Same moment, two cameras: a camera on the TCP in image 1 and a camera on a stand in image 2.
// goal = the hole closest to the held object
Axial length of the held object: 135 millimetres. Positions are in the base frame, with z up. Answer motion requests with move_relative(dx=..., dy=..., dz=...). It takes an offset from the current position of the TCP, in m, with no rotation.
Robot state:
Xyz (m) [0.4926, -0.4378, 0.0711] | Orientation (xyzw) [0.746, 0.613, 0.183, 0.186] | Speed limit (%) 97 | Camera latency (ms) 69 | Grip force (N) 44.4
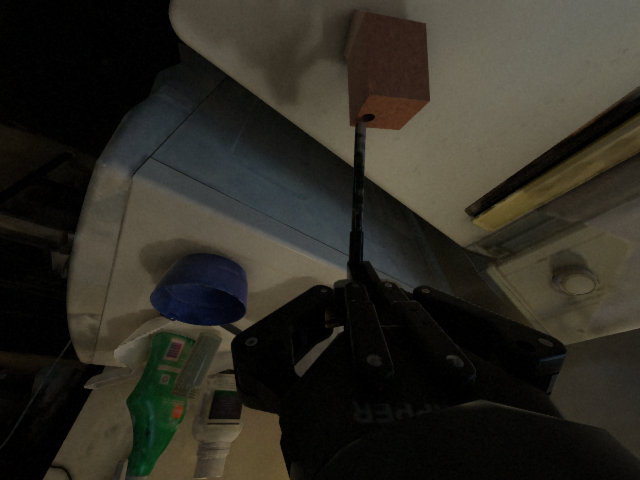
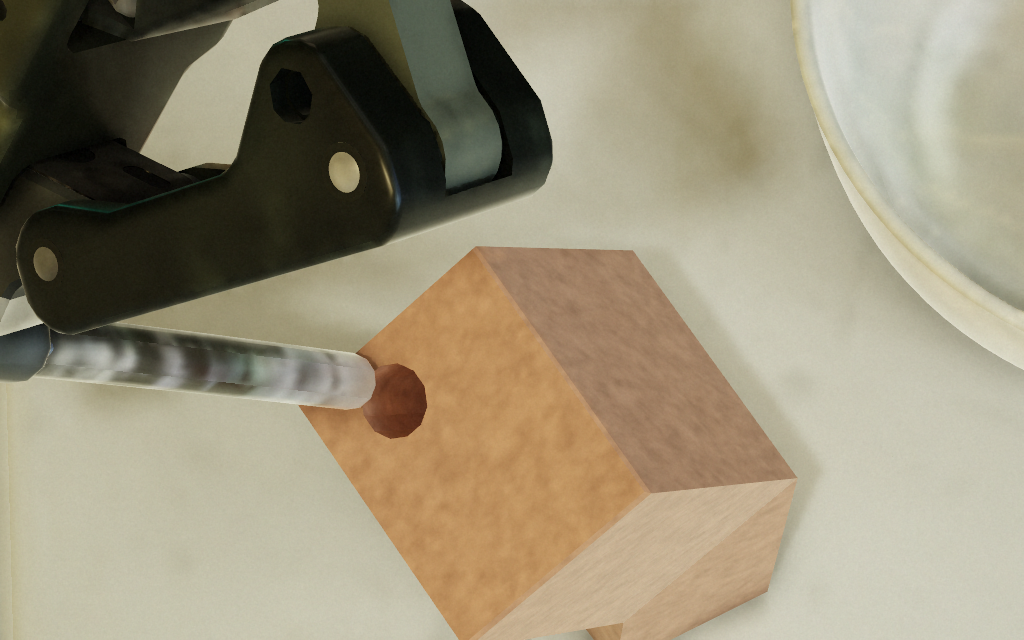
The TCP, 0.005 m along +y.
move_relative(dx=0.0000, dy=0.0050, dz=0.0000)
